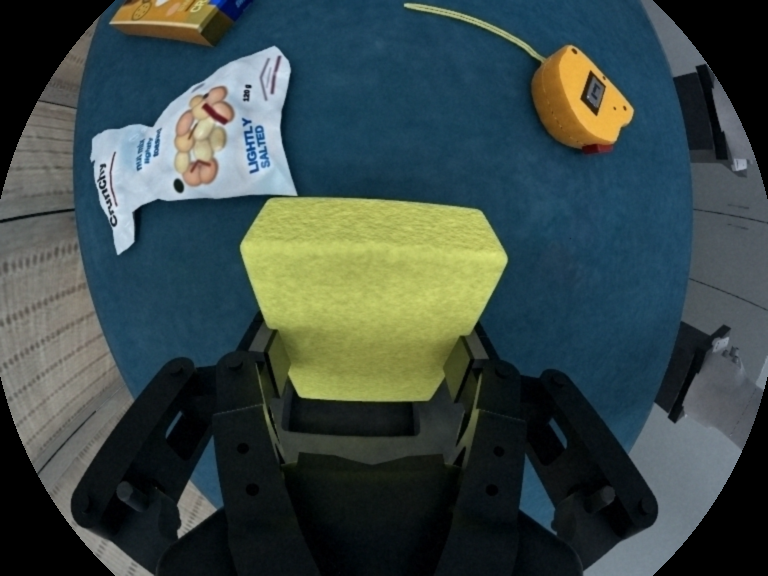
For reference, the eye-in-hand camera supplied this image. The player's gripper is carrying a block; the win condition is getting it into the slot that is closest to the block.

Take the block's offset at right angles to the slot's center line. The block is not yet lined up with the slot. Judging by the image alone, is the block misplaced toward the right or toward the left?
Toward the right
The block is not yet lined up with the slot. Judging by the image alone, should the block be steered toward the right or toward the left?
Toward the left
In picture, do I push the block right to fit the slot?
No
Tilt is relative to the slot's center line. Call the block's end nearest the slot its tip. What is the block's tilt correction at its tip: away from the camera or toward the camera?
The tip needs 2° away from the camera.
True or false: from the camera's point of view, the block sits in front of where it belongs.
False
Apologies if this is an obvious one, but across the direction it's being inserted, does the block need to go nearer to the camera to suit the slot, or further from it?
nearer
